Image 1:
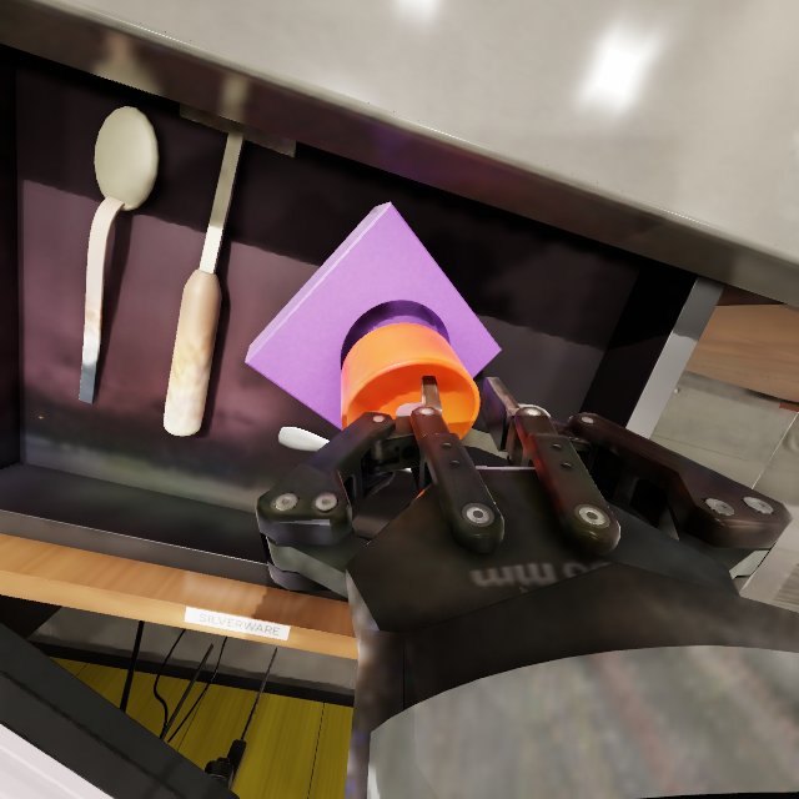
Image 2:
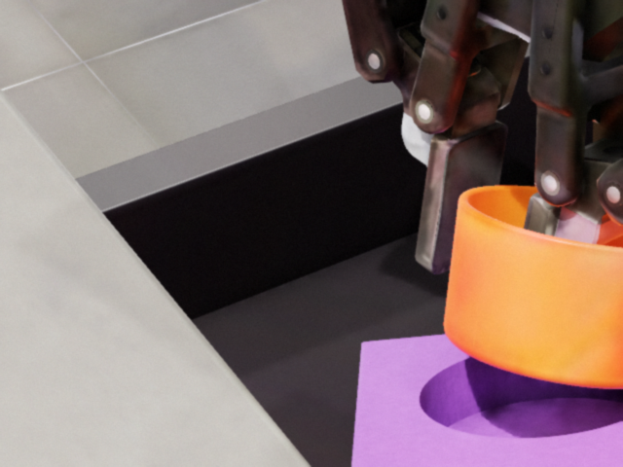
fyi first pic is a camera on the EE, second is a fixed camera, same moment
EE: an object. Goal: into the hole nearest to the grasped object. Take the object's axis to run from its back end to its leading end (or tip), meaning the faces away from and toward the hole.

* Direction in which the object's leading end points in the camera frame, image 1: [-0.18, -0.64, 0.75]
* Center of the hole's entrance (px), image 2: (543, 387)
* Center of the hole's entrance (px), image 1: (398, 359)
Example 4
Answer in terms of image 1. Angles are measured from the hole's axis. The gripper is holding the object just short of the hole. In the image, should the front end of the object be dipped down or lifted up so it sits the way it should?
down
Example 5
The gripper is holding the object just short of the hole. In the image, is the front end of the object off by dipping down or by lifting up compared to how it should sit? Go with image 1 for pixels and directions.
up
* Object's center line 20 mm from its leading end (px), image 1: (406, 398)
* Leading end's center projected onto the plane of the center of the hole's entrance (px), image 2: (562, 383)
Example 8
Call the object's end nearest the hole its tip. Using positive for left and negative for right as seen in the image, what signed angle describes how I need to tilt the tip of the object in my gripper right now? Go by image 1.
7°
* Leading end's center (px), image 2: (559, 354)
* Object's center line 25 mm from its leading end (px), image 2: (577, 254)
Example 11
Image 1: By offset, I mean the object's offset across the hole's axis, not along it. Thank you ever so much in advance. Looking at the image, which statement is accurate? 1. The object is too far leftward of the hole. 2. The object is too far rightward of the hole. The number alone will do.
1
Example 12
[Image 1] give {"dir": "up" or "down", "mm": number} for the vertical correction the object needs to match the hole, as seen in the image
{"dir": "up", "mm": 4.2}
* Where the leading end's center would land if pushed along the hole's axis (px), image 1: (394, 367)
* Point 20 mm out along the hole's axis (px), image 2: (536, 310)
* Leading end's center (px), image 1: (398, 372)
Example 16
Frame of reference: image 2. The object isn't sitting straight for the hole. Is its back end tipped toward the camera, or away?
Away
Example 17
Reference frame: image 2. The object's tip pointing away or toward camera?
toward
